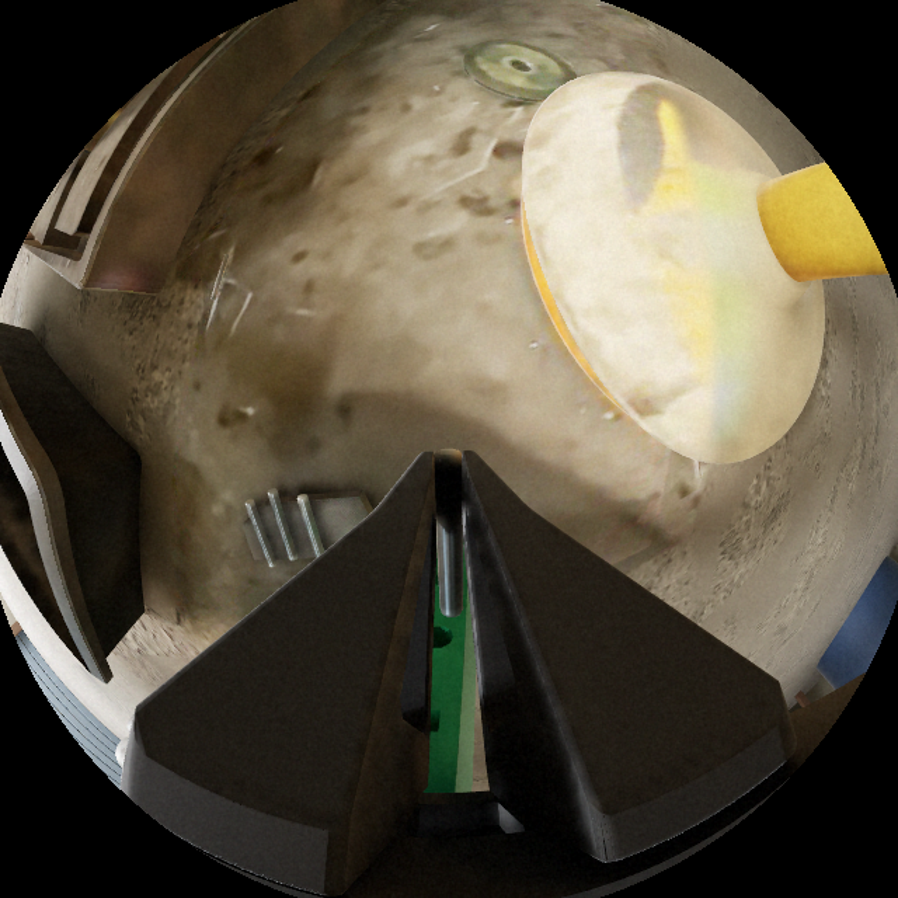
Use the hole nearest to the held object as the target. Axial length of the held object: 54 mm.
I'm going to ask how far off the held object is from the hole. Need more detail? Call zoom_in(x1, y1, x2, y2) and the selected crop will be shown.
zoom_in(350, 490, 580, 720)
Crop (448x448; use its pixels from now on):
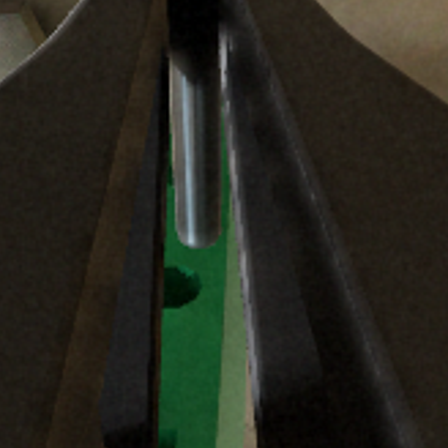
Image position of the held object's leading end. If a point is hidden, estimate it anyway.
(199, 237)
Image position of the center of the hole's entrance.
(172, 286)
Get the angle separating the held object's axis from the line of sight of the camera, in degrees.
45°
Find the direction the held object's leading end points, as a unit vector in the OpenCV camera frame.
[0.02, 0.96, 0.28]
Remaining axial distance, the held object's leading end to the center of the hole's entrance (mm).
21.0 mm
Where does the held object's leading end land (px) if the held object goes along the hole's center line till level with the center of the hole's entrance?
(213, 313)
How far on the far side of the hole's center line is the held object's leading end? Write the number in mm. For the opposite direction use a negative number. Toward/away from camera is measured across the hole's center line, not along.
-9.1
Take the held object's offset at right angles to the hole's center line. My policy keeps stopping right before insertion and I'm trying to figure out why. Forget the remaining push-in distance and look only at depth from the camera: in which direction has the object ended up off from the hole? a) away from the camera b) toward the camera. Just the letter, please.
b
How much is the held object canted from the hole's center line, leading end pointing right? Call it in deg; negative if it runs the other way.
-6
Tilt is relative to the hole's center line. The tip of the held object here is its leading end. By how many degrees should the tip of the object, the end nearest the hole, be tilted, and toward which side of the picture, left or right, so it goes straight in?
6° to the right
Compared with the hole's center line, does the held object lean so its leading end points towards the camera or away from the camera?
Away
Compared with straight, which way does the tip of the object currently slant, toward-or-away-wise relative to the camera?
Away from the camera
